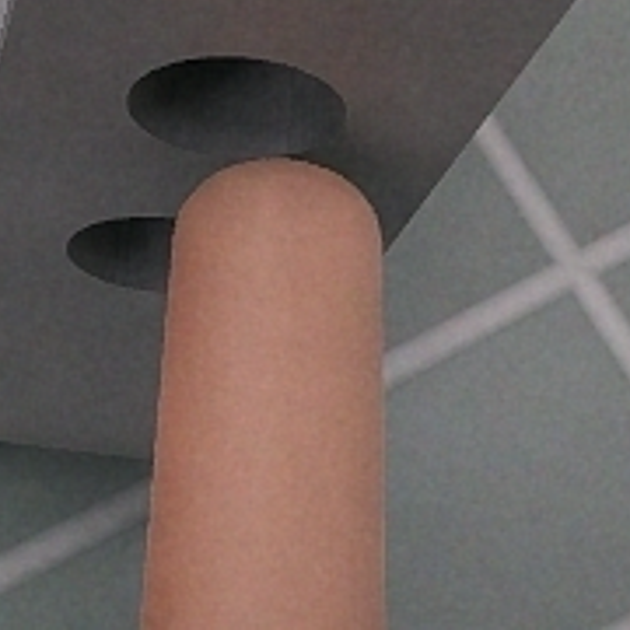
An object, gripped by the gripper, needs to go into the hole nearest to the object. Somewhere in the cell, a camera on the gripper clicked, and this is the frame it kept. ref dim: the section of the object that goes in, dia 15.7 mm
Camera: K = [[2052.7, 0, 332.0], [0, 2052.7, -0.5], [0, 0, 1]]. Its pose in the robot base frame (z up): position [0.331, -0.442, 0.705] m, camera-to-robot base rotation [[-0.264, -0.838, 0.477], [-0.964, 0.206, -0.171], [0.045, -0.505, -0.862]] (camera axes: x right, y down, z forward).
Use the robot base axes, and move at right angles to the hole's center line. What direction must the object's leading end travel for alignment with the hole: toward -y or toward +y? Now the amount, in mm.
+y, 3 mm
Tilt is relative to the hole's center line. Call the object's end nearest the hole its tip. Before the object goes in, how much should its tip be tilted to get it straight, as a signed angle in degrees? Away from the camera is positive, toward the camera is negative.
-17°
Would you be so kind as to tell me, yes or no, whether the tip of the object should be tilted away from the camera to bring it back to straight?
No
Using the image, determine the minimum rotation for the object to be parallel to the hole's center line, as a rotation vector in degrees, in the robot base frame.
[-5, -16, -1]
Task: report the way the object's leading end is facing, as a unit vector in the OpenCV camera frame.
[0.01, -0.67, 0.74]
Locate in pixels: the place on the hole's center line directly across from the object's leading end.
[233, 159]
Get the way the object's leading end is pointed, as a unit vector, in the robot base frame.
[0.91, -0.27, -0.30]
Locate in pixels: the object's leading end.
[278, 207]
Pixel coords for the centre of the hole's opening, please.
[236, 109]
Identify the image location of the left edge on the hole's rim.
[126, 102]
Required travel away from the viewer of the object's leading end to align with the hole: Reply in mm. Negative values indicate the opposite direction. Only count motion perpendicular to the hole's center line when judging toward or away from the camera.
-8
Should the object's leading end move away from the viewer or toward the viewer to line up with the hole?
Toward
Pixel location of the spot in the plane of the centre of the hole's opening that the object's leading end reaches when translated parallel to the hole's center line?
[281, 159]
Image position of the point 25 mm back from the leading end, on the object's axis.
[268, 484]
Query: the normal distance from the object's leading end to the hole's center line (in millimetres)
9 mm
